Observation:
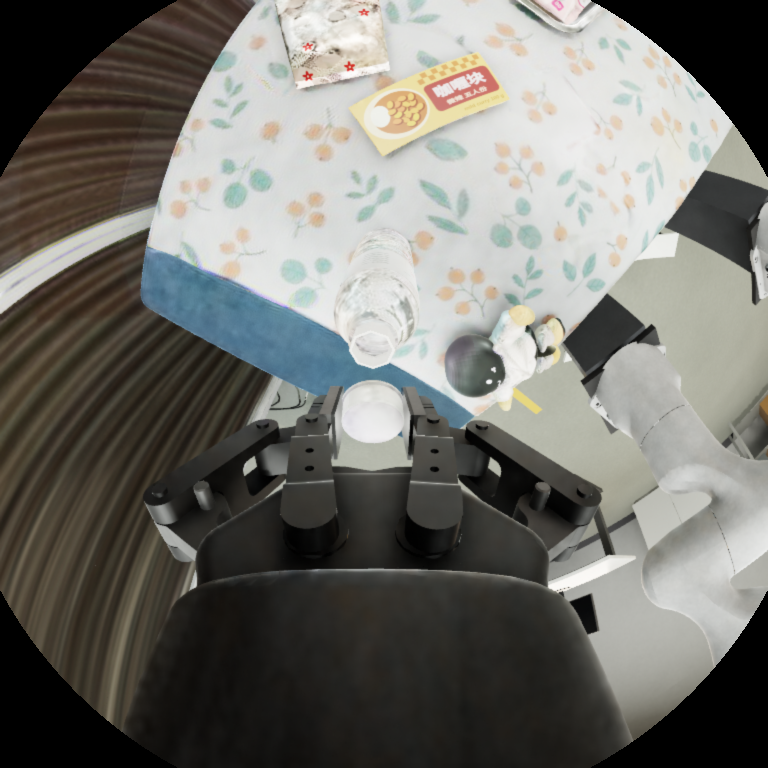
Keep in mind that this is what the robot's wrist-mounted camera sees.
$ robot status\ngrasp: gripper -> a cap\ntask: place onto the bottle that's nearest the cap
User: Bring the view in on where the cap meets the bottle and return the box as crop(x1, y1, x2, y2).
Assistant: crop(320, 320, 460, 460)
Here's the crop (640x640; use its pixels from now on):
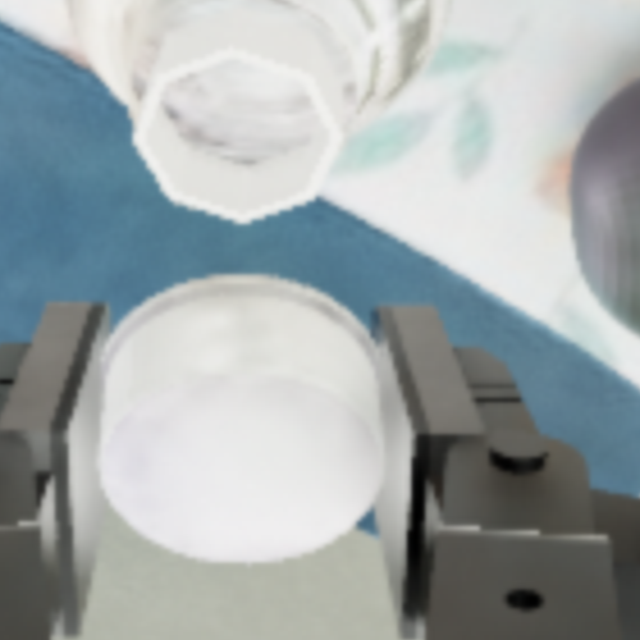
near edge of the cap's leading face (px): [253, 273]
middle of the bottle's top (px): [237, 138]
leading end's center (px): [241, 384]
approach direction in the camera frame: [0.03, -0.64, 0.77]
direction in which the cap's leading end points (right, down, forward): [-0.03, -0.64, 0.77]

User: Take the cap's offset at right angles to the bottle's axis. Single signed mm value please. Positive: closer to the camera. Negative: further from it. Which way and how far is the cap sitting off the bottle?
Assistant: -11.7

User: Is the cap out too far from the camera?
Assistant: Yes
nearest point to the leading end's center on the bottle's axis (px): [218, 300]
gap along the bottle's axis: 30.9 mm
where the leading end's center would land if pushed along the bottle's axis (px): [256, 217]
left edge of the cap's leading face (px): [99, 375]
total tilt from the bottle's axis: 3°
